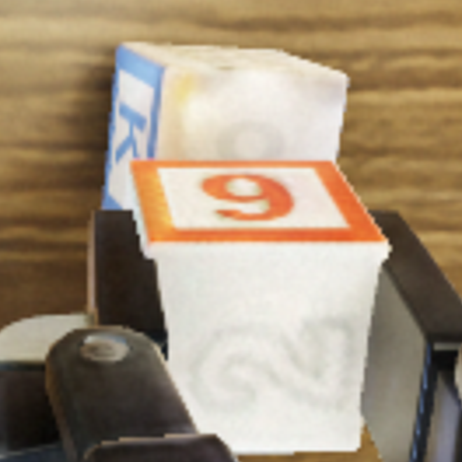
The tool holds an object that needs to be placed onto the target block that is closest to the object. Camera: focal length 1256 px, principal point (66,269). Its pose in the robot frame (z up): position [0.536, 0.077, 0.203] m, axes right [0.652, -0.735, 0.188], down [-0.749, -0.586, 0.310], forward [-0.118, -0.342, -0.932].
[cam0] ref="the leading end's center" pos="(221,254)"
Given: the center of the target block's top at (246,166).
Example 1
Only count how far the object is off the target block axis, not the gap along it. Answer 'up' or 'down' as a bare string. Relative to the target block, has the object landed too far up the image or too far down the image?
down
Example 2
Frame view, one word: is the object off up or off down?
down
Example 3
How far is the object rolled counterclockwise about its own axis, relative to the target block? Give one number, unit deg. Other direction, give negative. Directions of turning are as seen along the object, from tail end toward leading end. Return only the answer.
3.5
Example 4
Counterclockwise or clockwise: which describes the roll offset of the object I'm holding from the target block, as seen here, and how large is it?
Counterclockwise, 3.5°.
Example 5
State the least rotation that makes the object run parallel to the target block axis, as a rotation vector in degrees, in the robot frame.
[2, 11, 0]
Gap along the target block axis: 6.5 mm
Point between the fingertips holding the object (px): (237,274)
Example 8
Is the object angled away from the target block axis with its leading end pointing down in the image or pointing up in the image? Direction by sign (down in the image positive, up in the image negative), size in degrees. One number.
-7.1
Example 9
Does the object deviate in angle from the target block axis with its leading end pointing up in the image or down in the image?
Up
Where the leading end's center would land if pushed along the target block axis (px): (208,241)
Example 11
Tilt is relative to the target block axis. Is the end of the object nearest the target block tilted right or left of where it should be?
right
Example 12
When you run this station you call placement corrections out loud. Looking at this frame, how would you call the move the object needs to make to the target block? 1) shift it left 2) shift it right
2
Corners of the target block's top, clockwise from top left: (162,64), (351,73), (325,261), (143,258)
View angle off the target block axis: 23.4°
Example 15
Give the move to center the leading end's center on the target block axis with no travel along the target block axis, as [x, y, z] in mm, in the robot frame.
[12.1, 3.4, 0.0]
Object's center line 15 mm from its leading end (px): (237,301)
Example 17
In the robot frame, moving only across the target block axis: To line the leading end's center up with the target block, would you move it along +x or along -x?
+x
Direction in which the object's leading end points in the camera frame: [-0.03, -0.43, 0.90]
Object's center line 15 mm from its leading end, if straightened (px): (255,288)
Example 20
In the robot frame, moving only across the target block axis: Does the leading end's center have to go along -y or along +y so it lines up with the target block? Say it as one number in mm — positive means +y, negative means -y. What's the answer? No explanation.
3.4
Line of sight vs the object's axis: 26.3°
